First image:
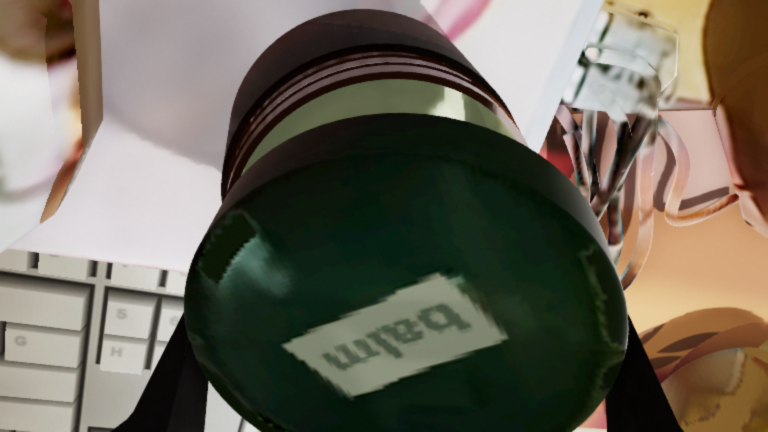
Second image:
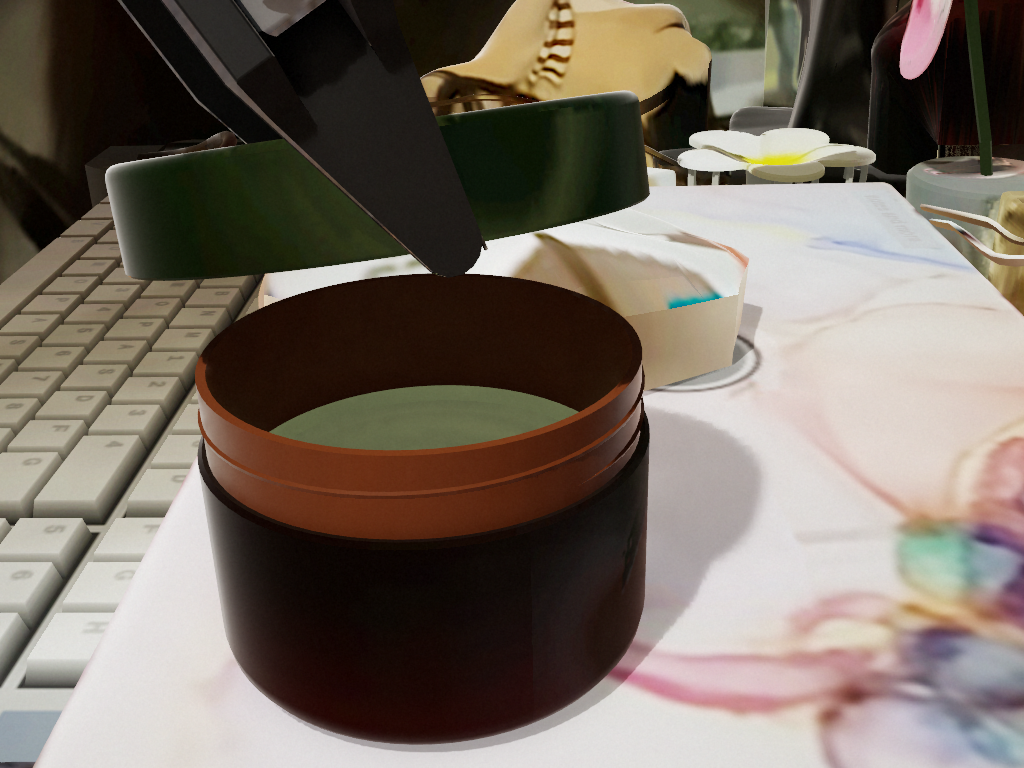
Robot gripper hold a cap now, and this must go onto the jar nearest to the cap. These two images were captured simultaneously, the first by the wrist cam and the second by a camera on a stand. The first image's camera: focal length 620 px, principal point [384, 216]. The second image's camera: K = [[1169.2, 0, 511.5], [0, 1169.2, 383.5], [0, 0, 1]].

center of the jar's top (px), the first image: [386, 226]
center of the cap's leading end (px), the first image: [404, 294]
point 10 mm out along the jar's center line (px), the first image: [394, 250]
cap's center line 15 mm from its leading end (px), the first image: [399, 348]
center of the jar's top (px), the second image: [420, 348]
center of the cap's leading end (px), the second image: [392, 230]
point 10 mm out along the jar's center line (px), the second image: [417, 292]
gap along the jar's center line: 20.9 mm
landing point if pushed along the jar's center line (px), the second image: [400, 352]
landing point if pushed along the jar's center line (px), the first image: [388, 238]
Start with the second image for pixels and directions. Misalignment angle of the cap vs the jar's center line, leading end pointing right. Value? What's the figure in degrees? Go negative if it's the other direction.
5.4
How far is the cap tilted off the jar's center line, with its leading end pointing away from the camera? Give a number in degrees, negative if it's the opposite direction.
-13.0
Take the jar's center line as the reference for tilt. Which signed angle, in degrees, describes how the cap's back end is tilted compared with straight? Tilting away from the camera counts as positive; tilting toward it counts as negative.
+13.0°
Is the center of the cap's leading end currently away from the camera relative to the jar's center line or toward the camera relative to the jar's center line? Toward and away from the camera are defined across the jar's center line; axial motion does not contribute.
toward
